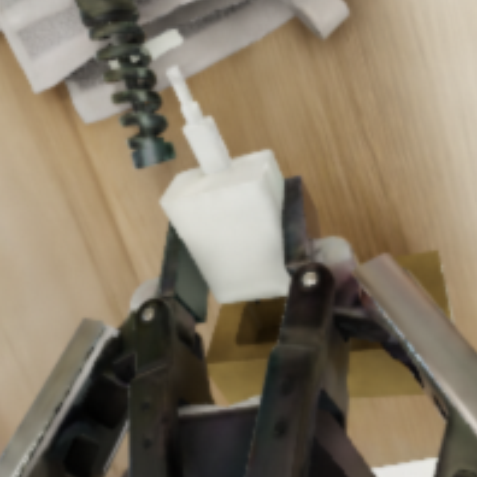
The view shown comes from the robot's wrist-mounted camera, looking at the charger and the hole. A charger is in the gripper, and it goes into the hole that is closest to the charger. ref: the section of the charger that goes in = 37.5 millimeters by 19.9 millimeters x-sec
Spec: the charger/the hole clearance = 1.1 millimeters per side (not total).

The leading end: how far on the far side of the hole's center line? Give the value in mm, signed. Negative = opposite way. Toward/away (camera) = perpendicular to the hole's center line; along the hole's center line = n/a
2.4
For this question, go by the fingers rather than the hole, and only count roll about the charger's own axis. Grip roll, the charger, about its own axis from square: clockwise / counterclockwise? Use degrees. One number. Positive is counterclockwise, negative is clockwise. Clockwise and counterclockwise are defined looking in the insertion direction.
-7.0
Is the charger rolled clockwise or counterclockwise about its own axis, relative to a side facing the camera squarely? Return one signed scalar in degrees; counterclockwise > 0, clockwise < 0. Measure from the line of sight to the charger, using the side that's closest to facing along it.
-28.8
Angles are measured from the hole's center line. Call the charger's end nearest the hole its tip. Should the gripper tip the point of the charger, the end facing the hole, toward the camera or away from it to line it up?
Away from it
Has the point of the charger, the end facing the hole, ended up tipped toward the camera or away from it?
Toward the camera
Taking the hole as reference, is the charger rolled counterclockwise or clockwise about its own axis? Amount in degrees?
Clockwise, 1.4°
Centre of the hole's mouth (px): (285, 318)
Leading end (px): (274, 297)
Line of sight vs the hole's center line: 46.0°
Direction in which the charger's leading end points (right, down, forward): [0.38, 0.80, 0.47]
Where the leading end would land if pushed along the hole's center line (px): (283, 314)
